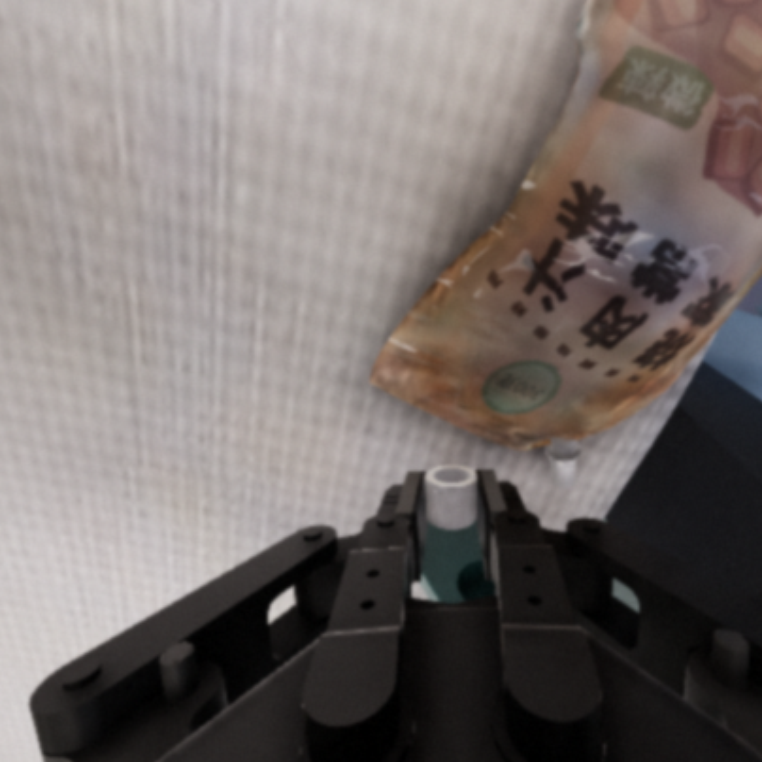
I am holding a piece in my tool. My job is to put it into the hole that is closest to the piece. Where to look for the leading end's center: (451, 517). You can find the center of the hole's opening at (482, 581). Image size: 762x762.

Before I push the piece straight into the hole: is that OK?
Not yet. Swing the piece's back end 8° left and 14° toward the camera, pivoting on its leading end. Shift the piece 8 mm right and 5 mm toward the camera. Then guide it straight in.
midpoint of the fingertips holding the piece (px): (451, 502)
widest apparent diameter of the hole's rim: 51 px
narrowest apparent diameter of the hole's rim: 44 px
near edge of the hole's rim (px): (486, 604)
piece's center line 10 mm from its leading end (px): (451, 492)
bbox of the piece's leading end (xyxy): [426, 504, 477, 530]
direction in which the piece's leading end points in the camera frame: [0.00, 0.98, 0.21]
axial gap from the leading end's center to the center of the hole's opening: 31 mm
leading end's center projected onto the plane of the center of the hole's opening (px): (461, 574)
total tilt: 16°
